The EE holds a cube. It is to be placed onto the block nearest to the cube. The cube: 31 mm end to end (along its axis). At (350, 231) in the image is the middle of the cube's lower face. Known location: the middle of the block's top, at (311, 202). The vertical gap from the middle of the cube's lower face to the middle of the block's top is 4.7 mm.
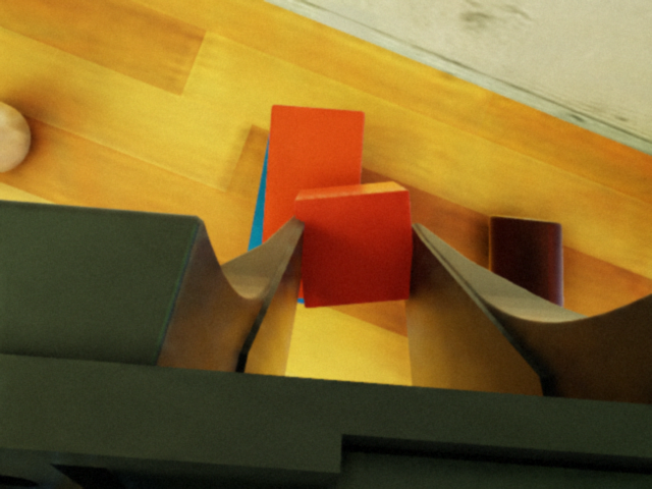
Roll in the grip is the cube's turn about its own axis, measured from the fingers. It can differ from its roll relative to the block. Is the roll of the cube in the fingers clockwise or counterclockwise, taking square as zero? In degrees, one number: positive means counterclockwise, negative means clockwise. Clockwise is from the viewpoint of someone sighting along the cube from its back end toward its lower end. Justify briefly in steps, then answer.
Across its lower end, its midline runs from (303, 235) to (397, 227)
Square in the fingers, that would run from (303, 227) to (397, 235)
So it's rolled about 10° counterclockwise
Answer: 10
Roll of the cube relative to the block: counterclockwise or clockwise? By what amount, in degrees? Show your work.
Across its lower end, its midline runs from (303, 235) to (397, 227)
Matched to the block, that would run from (303, 227) to (397, 234)
So it's rolled about 9° counterclockwise
Answer: Counterclockwise, 9 degrees
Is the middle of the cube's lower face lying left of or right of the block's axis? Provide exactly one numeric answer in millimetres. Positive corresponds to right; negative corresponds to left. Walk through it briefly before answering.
Lower end at (350, 231), block at (311, 202)
Gap along the axis ≈ 4.7 mm
Pushed straight on, it lands at (349, 231)
Its miss has a component of 37.7 px right
Scale that way ≈ 3.2 px/mm
Offset = 37.7 / 3.2 = 11.8 mm
Answer: 11.8
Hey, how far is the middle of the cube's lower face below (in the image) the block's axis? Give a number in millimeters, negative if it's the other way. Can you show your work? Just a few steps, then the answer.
Lower end at (350, 231), block at (311, 202)
Gap along the axis ≈ 4.7 mm
Pushed straight on, it lands at (349, 231)
Its miss has a component of 29.1 px down in the image
Scale that way ≈ 3.2 px/mm
Offset = 29.1 / 3.2 = 9.1 mm
Answer: 9.1
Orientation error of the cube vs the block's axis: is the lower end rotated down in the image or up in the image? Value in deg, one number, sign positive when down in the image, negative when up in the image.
-10
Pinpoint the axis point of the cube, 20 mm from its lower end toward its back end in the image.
(353, 242)
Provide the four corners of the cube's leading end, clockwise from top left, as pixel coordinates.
(299, 189), (394, 181), (400, 271), (308, 279)
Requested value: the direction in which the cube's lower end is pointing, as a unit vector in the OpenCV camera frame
[0.00, -0.17, 0.99]
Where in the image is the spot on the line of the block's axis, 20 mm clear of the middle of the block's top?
(312, 196)
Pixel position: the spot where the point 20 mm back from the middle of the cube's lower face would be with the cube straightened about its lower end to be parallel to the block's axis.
(355, 228)
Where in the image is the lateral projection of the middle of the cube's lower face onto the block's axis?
(312, 201)
